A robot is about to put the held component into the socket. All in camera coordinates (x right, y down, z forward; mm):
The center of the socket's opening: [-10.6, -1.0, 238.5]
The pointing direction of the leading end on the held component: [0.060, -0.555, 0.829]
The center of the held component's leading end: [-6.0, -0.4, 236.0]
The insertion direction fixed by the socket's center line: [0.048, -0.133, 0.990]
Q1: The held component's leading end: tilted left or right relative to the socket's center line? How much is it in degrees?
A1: right, 1°
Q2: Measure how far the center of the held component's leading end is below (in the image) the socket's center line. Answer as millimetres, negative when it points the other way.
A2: 0
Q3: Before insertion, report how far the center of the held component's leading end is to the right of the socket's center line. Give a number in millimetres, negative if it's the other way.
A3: 5
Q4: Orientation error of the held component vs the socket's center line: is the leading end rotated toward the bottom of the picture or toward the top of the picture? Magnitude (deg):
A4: up, 26°
